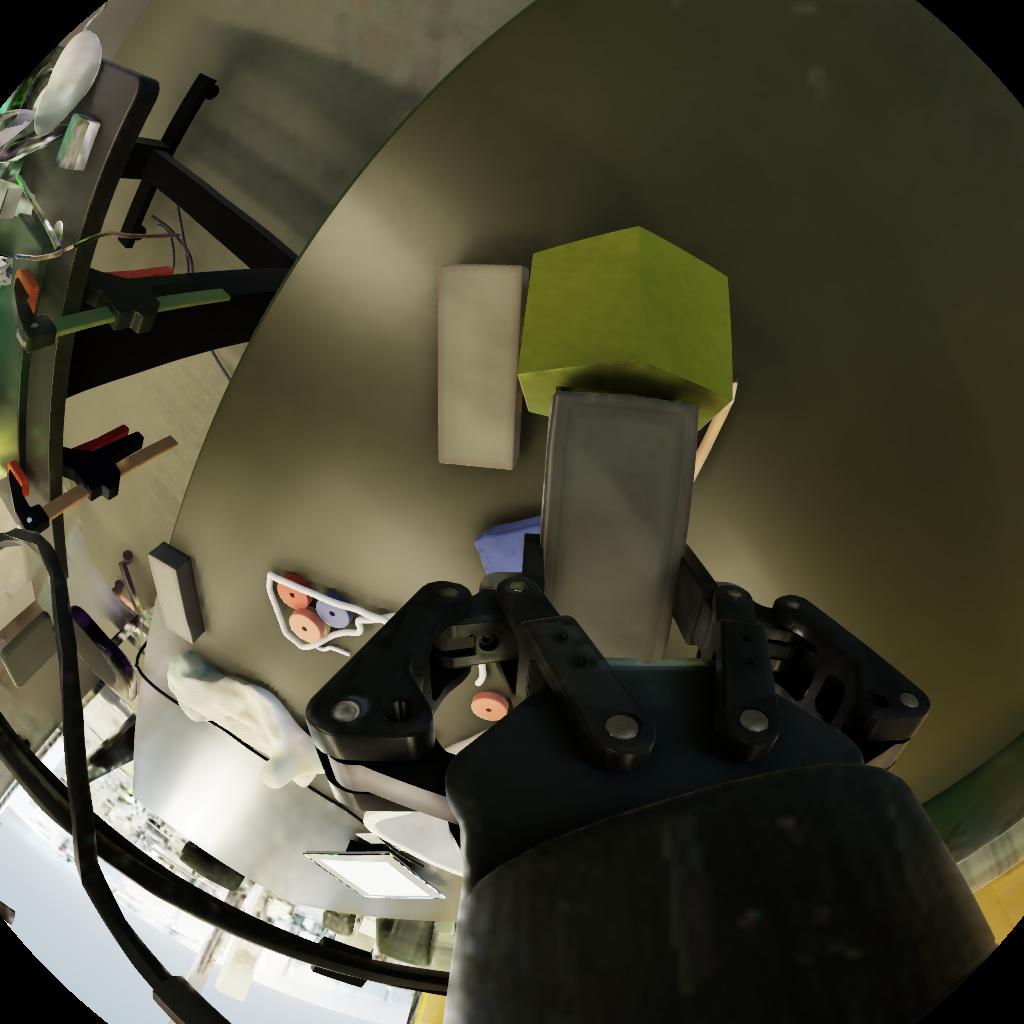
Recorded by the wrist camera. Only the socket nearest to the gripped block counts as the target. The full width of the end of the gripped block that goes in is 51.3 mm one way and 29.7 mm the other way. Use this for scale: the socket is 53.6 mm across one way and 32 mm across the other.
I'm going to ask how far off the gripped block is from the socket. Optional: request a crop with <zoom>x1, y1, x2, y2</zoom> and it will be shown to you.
<zoom>360, 220, 890, 750</zoom>
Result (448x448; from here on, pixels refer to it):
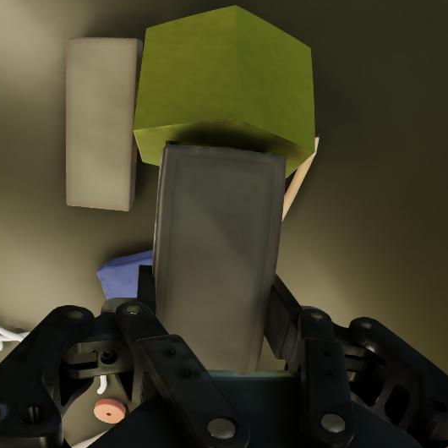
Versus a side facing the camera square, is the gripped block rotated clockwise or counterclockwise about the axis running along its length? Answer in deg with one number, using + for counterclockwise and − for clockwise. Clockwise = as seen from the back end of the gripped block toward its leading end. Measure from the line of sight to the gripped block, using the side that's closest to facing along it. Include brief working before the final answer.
Across its leading end, its midline runs from (162, 145) to (275, 157)
Square to the camera, that would run from (163, 146) to (278, 156)
So it's rolled about 11° clockwise
Answer: -11
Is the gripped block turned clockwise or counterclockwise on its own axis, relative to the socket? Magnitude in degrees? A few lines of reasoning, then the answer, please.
Across its leading end, its midline runs from (162, 145) to (275, 157)
Matched to the socket, that would run from (162, 145) to (277, 156)
So it's rolled about 6° clockwise
Answer: clockwise, 6 degrees
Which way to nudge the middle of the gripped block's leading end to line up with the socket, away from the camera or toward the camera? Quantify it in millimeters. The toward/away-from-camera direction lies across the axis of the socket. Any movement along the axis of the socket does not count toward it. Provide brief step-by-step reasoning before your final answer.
Leading end at (220, 150), socket at (220, 156)
Gap along the axis ≈ 5.4 mm
Pushed straight in, it lands at (221, 138)
Its miss has a component of 18.1 px toward the camera
Scale that way ≈ 0.72 px/mm
Offset = 18.1 / 0.72 = 25.1 mm
Answer: away, 25.1 mm
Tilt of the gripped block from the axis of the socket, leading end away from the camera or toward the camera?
toward
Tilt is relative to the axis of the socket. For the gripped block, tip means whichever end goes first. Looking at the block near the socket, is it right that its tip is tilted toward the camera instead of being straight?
Yes
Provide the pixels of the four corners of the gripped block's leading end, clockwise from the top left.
(164, 141), (287, 155), (265, 158), (161, 148)
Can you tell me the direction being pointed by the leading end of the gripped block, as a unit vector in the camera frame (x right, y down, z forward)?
[0.07, -0.98, -0.17]
